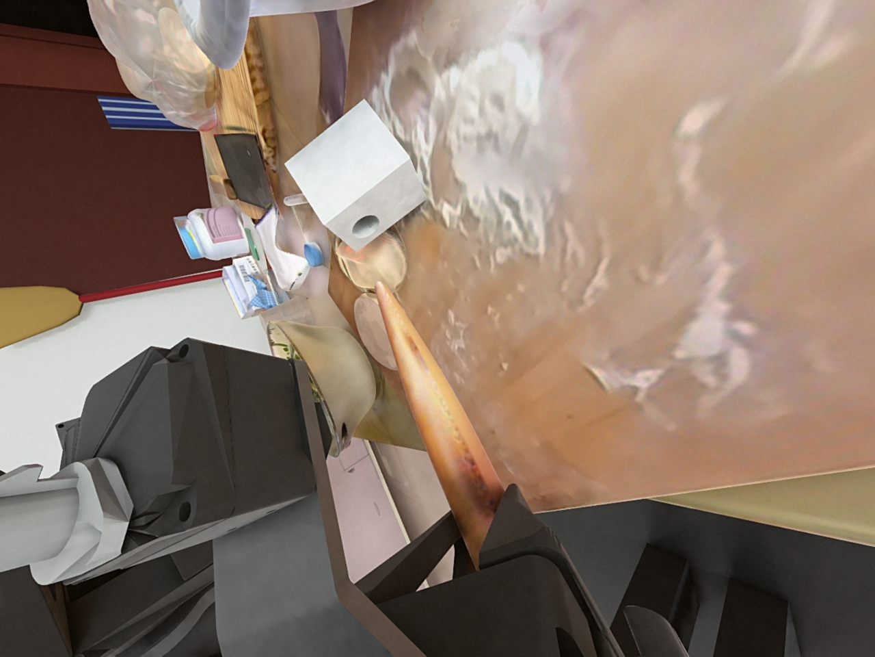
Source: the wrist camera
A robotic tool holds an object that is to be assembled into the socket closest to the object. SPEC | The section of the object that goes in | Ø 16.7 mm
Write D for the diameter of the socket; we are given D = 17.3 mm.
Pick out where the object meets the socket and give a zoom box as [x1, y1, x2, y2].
[300, 190, 500, 390]
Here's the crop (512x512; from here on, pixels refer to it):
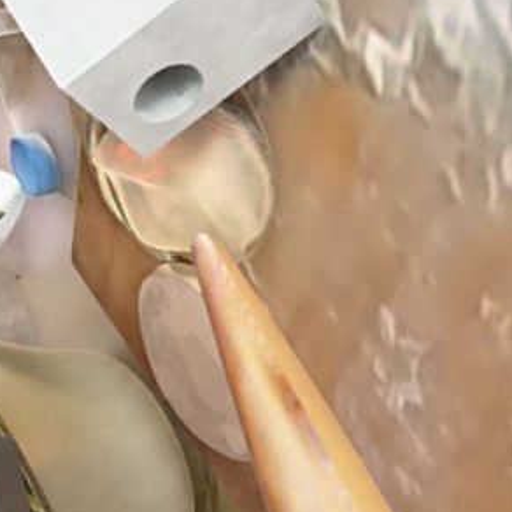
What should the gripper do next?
Swing the object's tail end 8° right, pivoting on its leading end. Shift the object 12 mm right and 2 mm to the far side. Then slide it straight in.
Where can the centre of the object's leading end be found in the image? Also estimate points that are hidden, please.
(200, 237)
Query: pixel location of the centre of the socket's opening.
(168, 94)
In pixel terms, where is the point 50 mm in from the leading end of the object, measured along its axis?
(298, 448)
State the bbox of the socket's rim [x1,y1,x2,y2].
[133, 63, 202, 122]
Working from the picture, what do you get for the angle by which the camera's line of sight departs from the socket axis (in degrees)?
55°
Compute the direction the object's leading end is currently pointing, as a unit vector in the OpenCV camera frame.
[-0.43, -0.88, 0.22]
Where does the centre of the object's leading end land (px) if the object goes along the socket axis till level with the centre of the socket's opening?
(122, 118)
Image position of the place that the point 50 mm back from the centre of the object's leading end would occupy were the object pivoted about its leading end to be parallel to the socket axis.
(328, 430)
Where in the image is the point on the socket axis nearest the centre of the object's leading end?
(248, 210)
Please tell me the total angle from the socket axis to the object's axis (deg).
8°
